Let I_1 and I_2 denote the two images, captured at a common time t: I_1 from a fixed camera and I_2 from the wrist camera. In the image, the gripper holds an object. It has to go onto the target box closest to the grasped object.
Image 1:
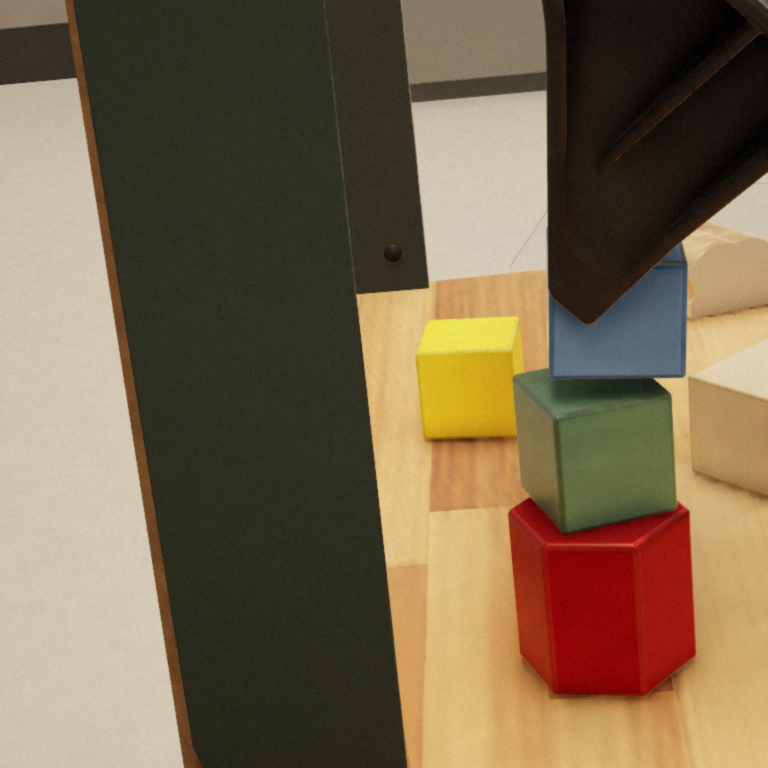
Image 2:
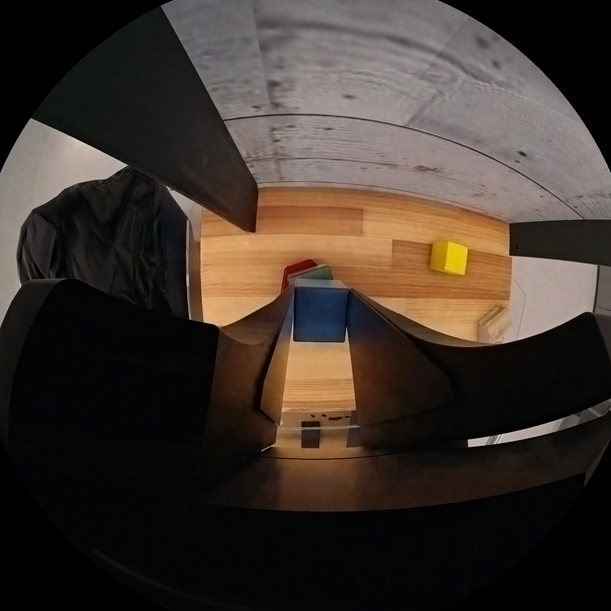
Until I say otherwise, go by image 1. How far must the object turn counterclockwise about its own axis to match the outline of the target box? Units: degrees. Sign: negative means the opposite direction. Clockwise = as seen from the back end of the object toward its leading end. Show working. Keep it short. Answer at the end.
Across its leading end, its midline runs from [547, 356] to [681, 355]
Matched to the target box, that would run from [552, 365] to [675, 347]
So it's rolled about 19° clockwise
=> +19
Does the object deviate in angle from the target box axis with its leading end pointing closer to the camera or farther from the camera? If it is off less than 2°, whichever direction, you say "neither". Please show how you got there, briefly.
If it were straight, the object would be seen about 68° from end-on
It's seen about 68° from end-on
Its back end leans 68 - 68 = 0°
=> neither
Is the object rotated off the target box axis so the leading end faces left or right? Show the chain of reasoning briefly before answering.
Leading end at [614, 356]
10 mm back along its center line: [614, 315]
If it were straight, that would be at [611, 315]
The difference has a component of 2.9 px right
At about 4.41 px/mm, that's 2.9 / 4.41 = 0.7 mm
Its back end leans asin(0.7 / 10) = 4° that way, so its leading end points left
=> Left
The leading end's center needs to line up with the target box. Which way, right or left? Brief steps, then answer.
Leading end at [614, 356], target box at [590, 382]
Gap along the axis ≈ 5.4 mm
Pushed straight on, it lands at [615, 377]
Its miss has a component of 25.9 px right
Scale that way ≈ 4.36 px/mm
Offset = 25.9 / 4.36 = 5.9 mm
=> Left
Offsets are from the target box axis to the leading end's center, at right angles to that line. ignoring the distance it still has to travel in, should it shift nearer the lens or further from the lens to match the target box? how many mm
nearer the lens, 2.0 mm
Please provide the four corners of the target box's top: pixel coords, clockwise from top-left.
[509, 373], [623, 350], [673, 392], [553, 417]
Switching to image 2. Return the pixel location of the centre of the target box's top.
[314, 292]
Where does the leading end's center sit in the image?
[317, 302]
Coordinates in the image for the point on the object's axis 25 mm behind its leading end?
[320, 315]
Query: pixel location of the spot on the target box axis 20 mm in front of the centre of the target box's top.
[316, 297]
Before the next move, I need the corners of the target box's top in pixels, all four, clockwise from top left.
[285, 277], [329, 264], [341, 306], [299, 319]
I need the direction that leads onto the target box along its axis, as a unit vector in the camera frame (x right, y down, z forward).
[-0.03, -0.21, 0.98]
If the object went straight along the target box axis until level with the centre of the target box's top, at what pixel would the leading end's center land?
[316, 301]
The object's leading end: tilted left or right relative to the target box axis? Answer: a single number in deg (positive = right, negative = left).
+1
